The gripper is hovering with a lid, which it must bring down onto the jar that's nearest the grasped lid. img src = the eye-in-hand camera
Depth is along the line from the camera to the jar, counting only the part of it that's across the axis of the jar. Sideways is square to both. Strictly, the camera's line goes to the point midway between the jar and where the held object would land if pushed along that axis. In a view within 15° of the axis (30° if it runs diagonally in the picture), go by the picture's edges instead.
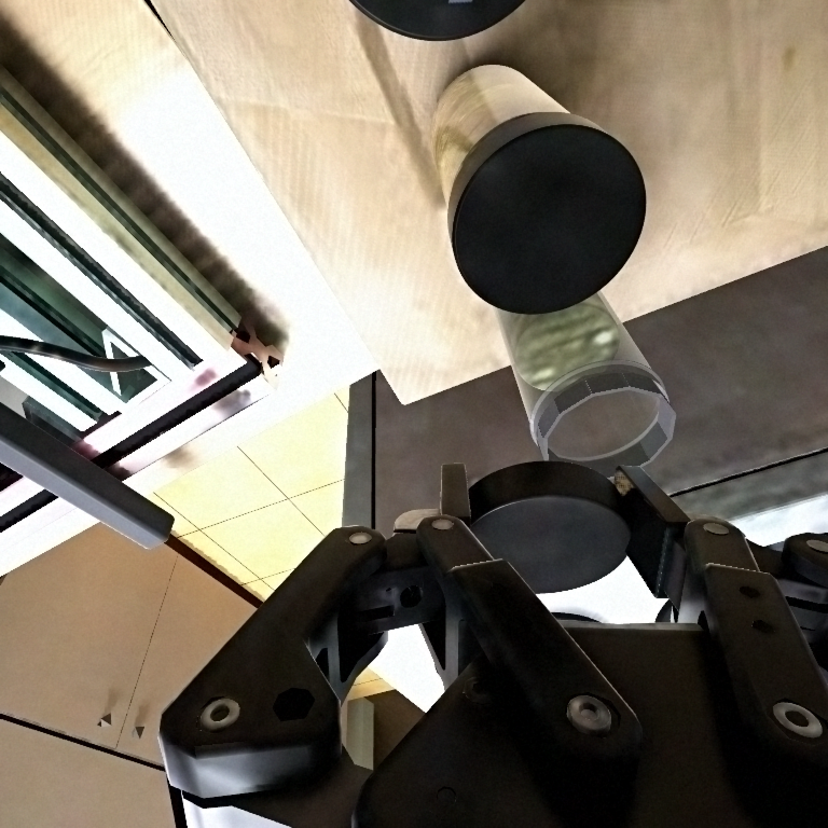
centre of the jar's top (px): (608,438)
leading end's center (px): (537,515)
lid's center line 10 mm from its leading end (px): (541,543)
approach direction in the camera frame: [-0.05, -0.66, 0.75]
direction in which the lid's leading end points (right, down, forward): [0.04, -0.67, 0.74]
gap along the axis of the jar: 23 mm
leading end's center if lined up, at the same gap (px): (633,492)
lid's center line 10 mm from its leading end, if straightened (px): (545,542)
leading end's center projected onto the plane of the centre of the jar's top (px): (521,461)

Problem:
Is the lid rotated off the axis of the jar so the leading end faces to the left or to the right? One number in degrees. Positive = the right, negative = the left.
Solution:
5

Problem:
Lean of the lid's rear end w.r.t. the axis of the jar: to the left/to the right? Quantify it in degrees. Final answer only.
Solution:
5° left

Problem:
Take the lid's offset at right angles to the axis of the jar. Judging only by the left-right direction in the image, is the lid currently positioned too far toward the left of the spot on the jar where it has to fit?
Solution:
Yes

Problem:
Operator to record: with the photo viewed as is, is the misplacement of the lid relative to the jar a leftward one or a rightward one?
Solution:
Leftward
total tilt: 5°
